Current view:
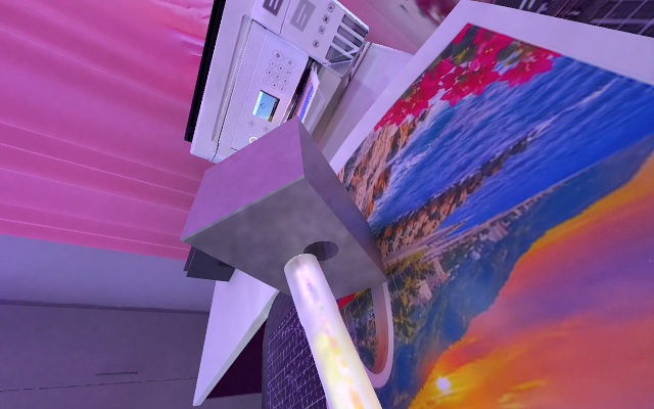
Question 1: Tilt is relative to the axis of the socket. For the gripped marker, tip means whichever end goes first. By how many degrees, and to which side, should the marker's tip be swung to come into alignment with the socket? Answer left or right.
15 degrees, right
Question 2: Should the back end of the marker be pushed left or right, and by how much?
Left, 15°
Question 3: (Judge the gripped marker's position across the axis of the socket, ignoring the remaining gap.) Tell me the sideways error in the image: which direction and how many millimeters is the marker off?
Left, 9.2 mm
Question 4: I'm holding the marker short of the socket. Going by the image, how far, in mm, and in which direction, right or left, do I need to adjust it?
9.2 mm, right
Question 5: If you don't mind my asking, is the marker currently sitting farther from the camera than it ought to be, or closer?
farther
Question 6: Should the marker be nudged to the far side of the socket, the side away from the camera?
No
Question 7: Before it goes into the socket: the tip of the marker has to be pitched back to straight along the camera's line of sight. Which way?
Toward the lens
